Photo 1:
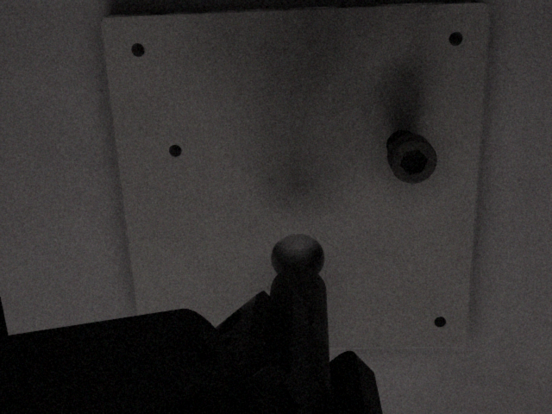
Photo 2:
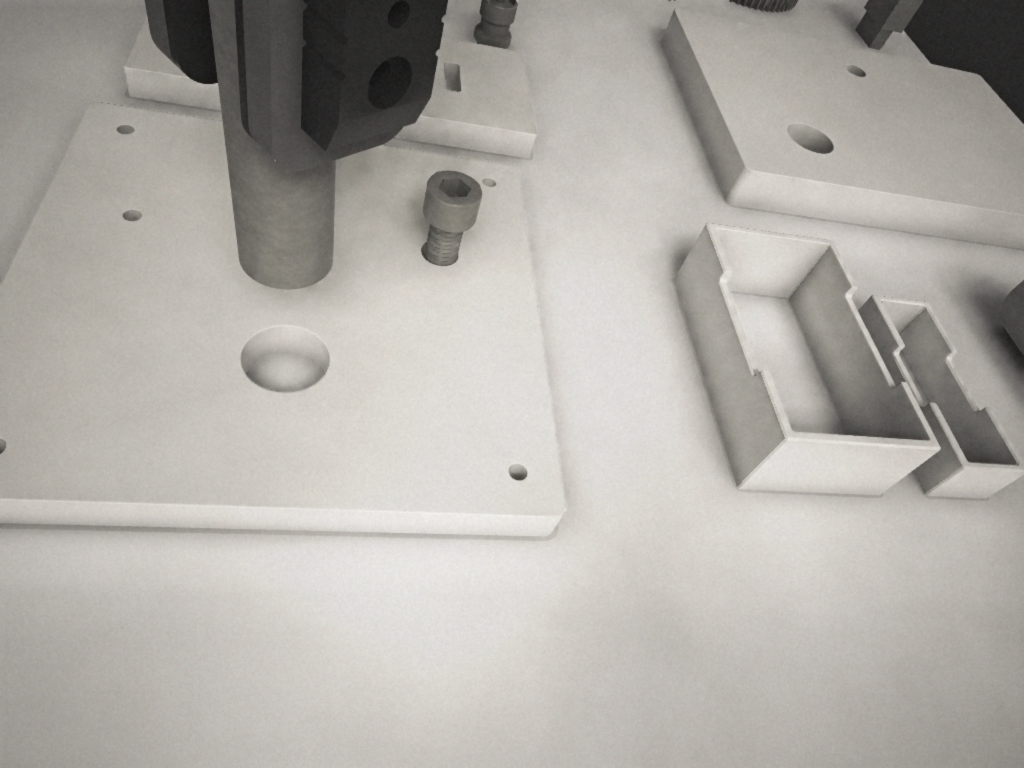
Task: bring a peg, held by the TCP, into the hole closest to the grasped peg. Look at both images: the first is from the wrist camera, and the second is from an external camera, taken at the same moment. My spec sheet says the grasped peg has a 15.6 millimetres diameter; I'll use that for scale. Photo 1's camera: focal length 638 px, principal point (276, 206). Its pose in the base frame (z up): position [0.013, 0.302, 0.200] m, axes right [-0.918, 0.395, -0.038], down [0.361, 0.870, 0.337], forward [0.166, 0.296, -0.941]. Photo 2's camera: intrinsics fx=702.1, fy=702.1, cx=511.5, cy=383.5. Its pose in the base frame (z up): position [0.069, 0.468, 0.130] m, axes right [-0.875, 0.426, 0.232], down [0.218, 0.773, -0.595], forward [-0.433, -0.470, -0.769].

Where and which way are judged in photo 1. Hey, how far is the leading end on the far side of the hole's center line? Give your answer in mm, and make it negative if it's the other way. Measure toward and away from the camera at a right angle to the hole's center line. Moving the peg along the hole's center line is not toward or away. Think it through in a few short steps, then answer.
Photo 1: leading end at (298, 291), hole at (297, 258)
Photo 2: leading end at (286, 258), hole at (286, 357)
Let g be the gap along the axis, d the offset away from photo 1's camera, and s the offset to the right in photo 1
s ≈ 0.3 mm
In photo 1 it looks 9.1 mm out along the axis: 0.41 g + 0.91 d = 9.1
In photo 2 it looks 17.2 mm out along the axis: 0.62 g - 0.77 d - 0.12 s = 17.2
Solving: g = 25.8 mm, d = -1.6 mm
=> -1.6
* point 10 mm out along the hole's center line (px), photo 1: (297, 271)
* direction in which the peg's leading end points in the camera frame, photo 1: [0.05, -0.35, 0.93]
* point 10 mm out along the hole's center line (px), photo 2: (285, 324)
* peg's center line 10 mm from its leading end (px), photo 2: (284, 213)
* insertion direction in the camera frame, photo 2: [-0.23, 0.59, 0.77]
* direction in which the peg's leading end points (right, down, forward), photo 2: [-0.22, 0.58, 0.78]
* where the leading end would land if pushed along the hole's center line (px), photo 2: (288, 351)
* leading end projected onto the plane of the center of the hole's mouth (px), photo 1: (298, 253)

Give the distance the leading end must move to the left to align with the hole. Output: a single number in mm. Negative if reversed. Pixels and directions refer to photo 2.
0.6

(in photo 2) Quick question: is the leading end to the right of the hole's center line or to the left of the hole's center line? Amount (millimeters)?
right, 0.6 mm

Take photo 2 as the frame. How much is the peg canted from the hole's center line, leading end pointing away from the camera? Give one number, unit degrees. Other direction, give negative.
1

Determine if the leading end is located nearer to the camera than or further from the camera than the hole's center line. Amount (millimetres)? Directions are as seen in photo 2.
further, 1.5 mm
